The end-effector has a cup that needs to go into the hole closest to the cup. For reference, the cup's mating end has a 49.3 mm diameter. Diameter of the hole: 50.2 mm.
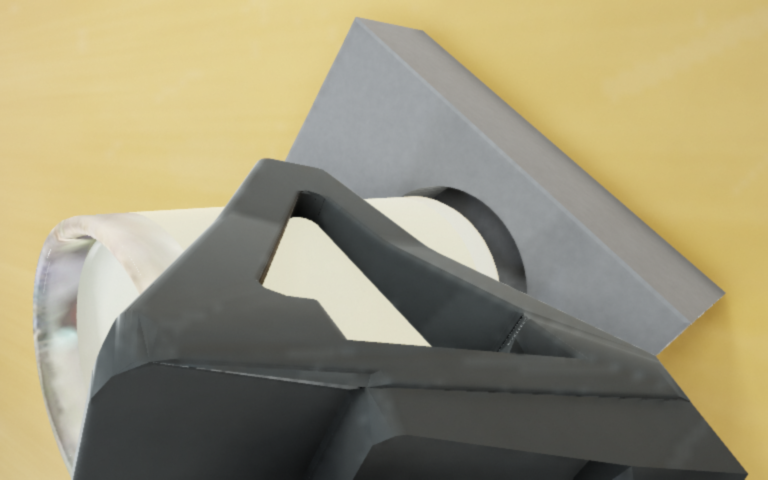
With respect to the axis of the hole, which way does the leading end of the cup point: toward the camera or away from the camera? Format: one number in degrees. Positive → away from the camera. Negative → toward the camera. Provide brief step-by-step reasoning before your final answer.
Leading end at (426, 286)
30 mm back along its center line: (344, 310)
If it were straight, that would be at (348, 310)
The difference has a component of 4.4 px away from the camera
At about 3.1 px/mm, that's 4.4 / 3.1 = 1.4 mm
Its tail end leans asin(1.4 / 30) = 3° that way, so its leading end points toward the camera
So: -3

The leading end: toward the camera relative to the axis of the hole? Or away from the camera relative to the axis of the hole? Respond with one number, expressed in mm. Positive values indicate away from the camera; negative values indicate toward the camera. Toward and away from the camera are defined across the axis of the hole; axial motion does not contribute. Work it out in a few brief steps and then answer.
Leading end at (426, 286), hole at (439, 281)
Gap along the axis ≈ 2.2 mm
Pushed straight in, it lands at (431, 284)
Its miss has a component of 8.5 px away from the camera
Scale that way ≈ 3.03 px/mm
Offset = 8.5 / 3.03 = 2.8 mm
So: 2.8

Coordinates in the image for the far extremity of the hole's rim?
(372, 303)

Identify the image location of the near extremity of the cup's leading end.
(497, 263)

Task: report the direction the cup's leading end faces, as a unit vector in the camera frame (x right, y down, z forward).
[0.67, -0.13, 0.73]

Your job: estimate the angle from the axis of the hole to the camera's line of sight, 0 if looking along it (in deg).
37
